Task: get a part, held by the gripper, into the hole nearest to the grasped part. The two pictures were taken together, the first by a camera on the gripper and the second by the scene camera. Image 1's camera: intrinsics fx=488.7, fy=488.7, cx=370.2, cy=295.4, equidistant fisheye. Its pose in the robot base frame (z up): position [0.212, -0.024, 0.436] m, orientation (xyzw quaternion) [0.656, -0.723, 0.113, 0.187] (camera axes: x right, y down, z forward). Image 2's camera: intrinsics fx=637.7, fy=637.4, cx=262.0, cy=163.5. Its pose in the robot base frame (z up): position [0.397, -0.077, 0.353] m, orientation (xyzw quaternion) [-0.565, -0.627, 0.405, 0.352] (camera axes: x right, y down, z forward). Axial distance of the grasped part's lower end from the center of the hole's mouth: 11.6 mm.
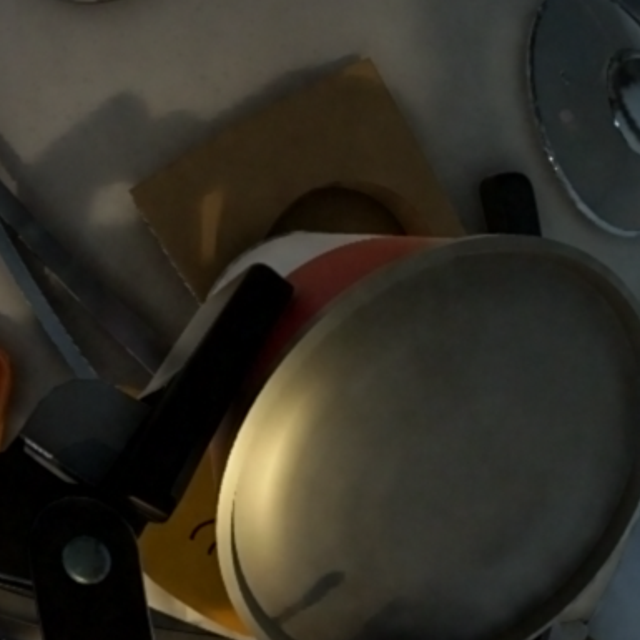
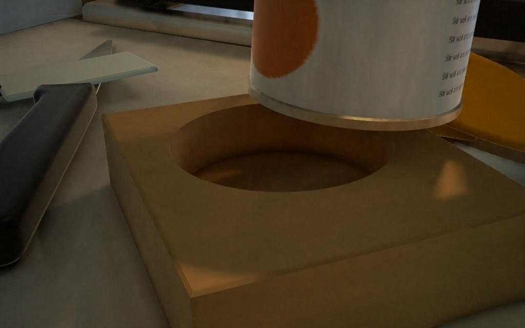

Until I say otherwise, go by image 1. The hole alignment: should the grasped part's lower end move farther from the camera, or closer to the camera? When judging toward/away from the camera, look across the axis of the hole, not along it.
farther

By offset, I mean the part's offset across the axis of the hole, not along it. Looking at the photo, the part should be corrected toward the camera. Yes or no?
No

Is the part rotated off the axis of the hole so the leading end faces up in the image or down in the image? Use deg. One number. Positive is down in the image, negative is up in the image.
-4

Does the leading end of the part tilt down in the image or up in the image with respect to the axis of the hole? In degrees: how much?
4° up

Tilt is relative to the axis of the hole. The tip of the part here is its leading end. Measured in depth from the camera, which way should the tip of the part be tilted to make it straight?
Toward the camera

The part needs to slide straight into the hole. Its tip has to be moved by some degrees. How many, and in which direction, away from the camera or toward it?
3 degrees, toward the camera.
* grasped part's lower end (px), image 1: [309, 341]
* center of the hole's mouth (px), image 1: [356, 281]
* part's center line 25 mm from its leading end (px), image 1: [328, 360]
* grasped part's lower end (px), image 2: [352, 93]
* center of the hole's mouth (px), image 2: [281, 140]
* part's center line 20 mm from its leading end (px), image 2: [359, 37]
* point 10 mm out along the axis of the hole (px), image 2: [281, 113]
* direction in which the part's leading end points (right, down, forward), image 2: [-0.07, 0.92, 0.40]
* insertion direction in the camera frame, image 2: [0.02, 0.90, 0.43]
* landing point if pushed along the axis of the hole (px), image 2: [350, 123]
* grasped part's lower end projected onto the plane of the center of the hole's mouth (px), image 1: [299, 336]

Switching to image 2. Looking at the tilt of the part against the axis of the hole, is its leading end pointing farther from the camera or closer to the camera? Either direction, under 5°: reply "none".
none

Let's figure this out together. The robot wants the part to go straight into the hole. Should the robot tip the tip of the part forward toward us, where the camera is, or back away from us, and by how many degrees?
Back away from us, 2 degrees.
